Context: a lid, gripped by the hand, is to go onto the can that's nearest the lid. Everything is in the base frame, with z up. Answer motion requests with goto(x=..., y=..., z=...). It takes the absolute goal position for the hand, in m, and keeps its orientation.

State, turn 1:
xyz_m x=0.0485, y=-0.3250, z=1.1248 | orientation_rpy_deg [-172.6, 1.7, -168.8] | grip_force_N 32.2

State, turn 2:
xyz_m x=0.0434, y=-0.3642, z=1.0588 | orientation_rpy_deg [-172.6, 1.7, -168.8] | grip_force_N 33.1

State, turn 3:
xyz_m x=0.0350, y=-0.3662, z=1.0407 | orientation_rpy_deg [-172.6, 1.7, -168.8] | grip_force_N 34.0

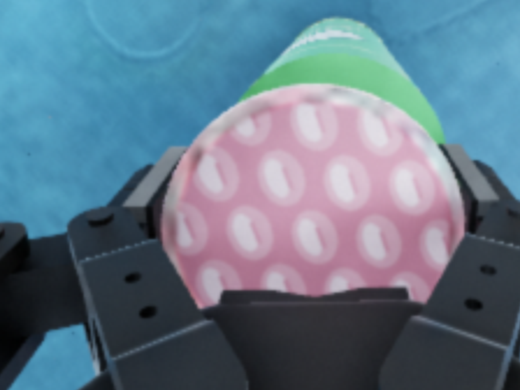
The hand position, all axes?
x=0.0350, y=-0.3662, z=1.0407
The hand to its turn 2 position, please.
goto(x=0.0434, y=-0.3642, z=1.0588)
